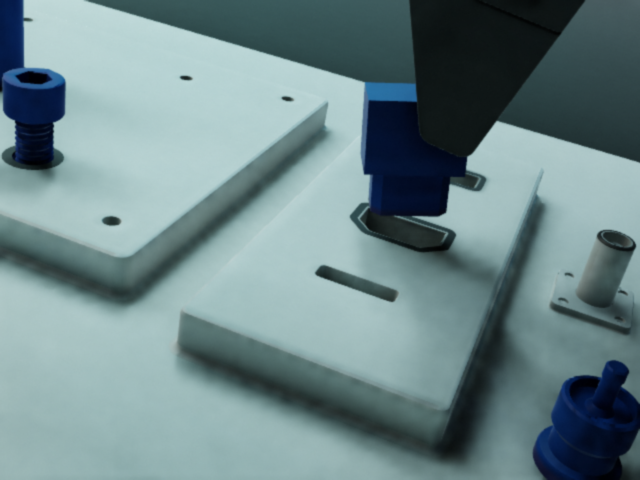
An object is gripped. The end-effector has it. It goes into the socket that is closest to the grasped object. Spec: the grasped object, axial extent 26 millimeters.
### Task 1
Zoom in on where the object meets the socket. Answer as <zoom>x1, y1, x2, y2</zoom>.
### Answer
<zoom>300, 20, 540, 260</zoom>
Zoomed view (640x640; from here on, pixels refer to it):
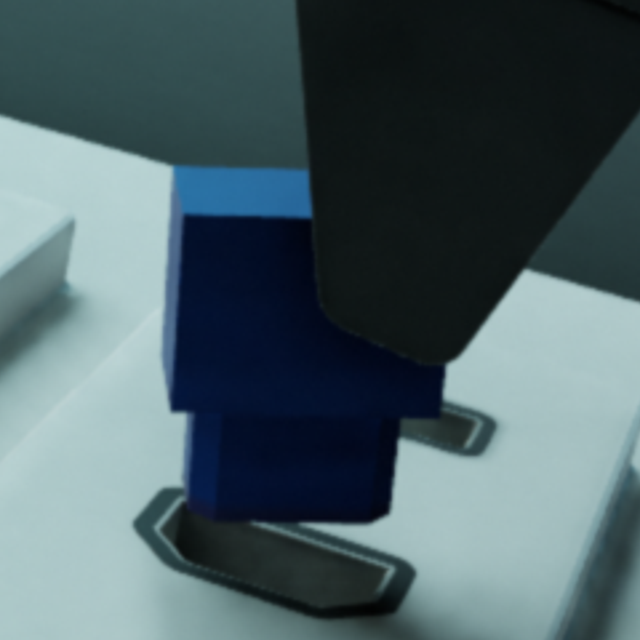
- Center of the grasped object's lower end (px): [286, 501]
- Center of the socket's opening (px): [269, 556]
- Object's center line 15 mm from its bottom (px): [301, 330]
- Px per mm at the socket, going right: 12.0
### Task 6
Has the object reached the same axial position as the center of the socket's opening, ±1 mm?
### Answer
No
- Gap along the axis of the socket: 5.4 mm
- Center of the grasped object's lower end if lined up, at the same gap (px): [283, 500]
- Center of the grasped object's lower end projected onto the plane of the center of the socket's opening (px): [272, 558]
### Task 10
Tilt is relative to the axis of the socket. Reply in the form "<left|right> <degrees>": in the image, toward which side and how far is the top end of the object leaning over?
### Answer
left 8
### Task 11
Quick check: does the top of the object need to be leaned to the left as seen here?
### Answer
No.
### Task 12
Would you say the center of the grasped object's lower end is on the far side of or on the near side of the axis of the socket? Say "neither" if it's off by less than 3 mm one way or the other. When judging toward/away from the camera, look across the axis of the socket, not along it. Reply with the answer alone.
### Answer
neither
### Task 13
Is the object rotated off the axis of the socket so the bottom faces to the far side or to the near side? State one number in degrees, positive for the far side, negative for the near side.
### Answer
-1
